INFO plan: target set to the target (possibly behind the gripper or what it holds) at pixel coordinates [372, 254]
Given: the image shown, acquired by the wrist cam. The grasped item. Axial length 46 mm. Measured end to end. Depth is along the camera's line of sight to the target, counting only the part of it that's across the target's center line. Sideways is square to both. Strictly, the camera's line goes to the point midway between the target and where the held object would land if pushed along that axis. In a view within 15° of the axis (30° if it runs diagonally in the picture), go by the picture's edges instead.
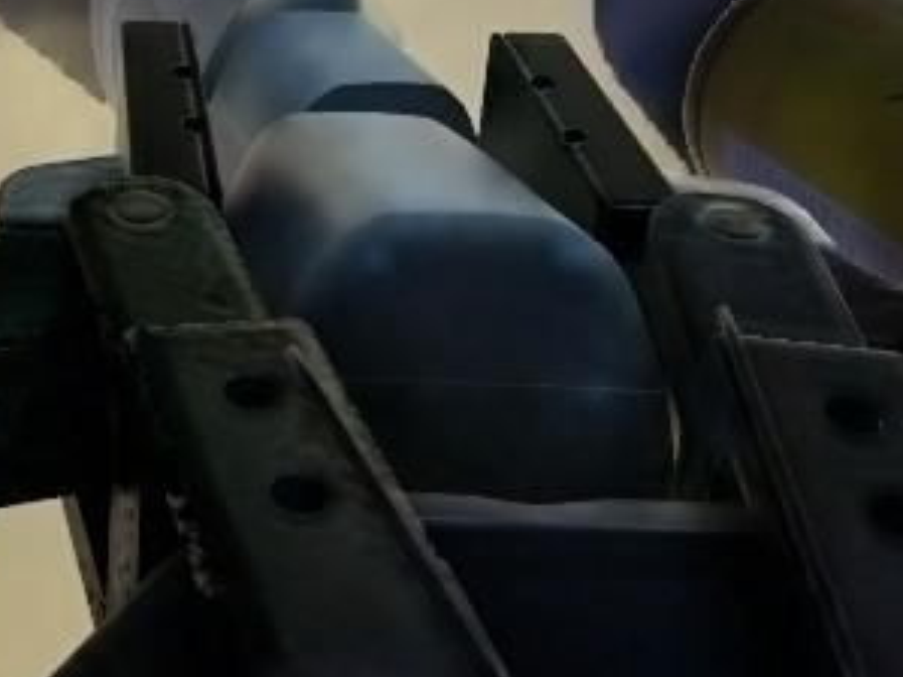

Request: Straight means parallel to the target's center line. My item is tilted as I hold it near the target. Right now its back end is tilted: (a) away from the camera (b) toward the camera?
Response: b
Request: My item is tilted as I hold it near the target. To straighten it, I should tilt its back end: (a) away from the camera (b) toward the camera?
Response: a
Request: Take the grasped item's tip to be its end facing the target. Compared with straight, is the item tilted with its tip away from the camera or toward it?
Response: It's tilted with its tip away from the camera.
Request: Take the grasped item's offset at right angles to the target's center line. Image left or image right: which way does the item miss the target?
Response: Image left
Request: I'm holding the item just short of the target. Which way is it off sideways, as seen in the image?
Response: Left.
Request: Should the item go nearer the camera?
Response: No
